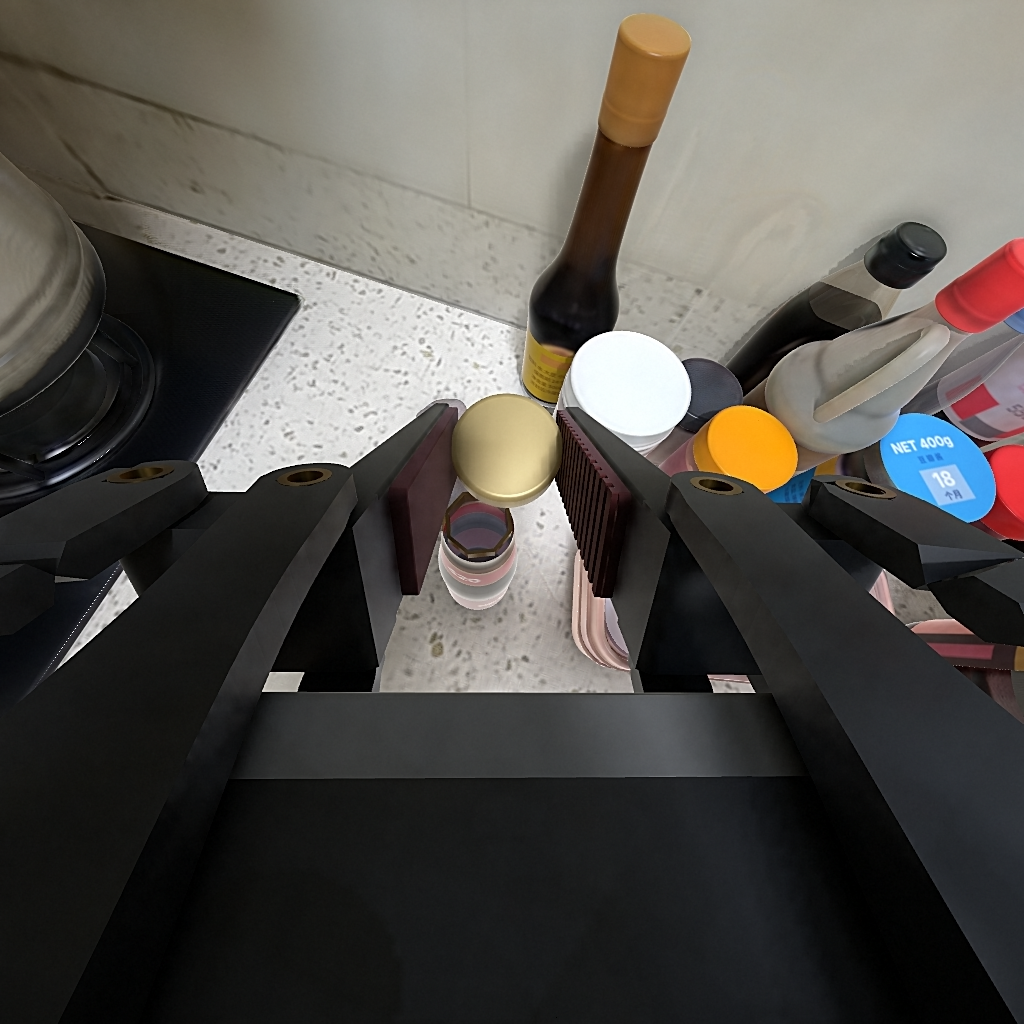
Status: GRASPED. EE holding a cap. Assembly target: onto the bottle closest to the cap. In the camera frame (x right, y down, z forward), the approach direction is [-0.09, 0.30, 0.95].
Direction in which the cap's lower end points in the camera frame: [-0.03, 0.15, 0.99]
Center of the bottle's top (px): [478, 521]
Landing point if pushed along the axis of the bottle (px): [500, 494]
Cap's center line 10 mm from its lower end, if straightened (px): [509, 442]
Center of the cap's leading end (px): [506, 457]
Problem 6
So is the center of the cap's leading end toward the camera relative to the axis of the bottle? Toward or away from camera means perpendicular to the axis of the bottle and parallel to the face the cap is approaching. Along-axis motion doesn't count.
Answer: No
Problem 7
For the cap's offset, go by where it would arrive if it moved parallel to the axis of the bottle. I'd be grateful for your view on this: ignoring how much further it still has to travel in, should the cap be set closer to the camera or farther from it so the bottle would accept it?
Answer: closer
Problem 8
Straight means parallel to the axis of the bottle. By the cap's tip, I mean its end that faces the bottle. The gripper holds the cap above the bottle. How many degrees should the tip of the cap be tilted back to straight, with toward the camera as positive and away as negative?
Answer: +9°
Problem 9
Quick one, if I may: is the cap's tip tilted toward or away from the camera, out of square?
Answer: Away
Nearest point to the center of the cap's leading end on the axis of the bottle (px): [478, 490]
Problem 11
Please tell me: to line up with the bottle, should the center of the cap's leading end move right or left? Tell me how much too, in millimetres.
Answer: Left, 7.7 mm
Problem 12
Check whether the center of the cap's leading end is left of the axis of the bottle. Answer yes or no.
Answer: No
